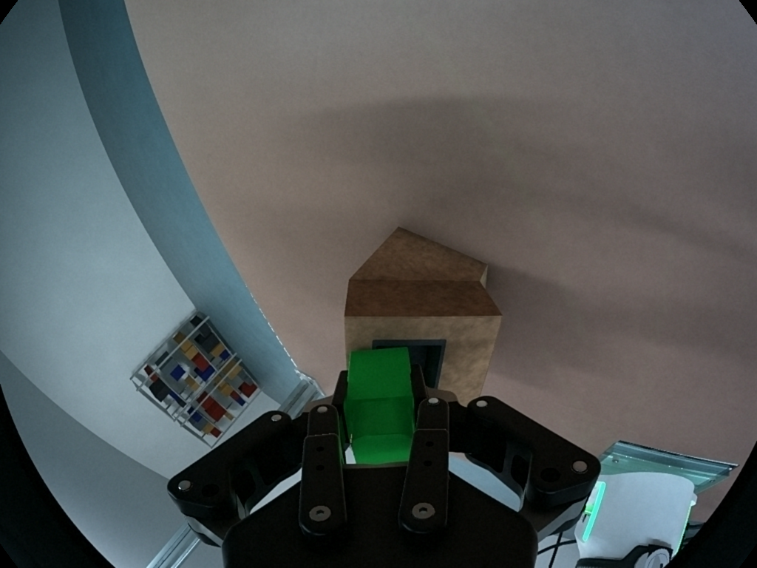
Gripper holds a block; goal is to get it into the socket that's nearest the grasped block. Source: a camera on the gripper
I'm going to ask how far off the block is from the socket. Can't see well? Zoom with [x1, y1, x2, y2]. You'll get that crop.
[290, 290, 510, 510]
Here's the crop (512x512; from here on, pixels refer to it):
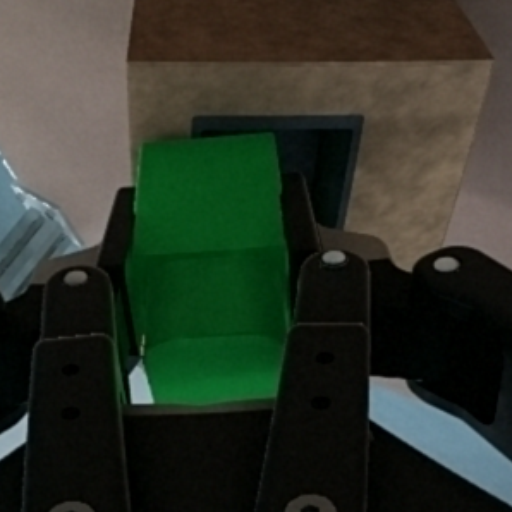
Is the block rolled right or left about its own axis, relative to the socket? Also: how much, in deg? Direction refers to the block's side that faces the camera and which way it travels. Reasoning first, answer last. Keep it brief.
Across its leading end, its midline runs from (157, 235) to (278, 226)
Matched to the socket, that would run from (156, 230) to (278, 231)
So it's rolled about 6° left
Answer: Left, 6°
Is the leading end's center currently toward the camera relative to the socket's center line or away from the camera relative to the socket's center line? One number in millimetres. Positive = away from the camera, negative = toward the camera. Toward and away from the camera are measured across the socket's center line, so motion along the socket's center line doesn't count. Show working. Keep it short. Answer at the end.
Leading end at (217, 231), socket at (267, 230)
Gap along the axis ≈ 1.7 mm
Pushed straight in, it lands at (217, 227)
Its miss has a component of 8.3 px toward the camera
Scale that way ≈ 2.63 px/mm
Offset = 8.3 / 2.63 = 3.2 mm
Answer: -3.2
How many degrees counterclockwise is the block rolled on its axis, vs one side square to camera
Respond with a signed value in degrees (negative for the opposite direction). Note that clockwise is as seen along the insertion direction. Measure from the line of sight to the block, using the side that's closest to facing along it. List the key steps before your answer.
Across its leading end, its midline runs from (157, 235) to (278, 226)
Square to the camera, that would run from (156, 233) to (278, 229)
So it's rolled about 3° counterclockwise
Answer: 3
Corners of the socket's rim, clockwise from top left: (200, 129), (353, 128), (320, 307), (196, 310)
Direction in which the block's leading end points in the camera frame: [-0.01, -0.43, 0.90]
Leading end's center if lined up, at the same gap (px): (268, 235)
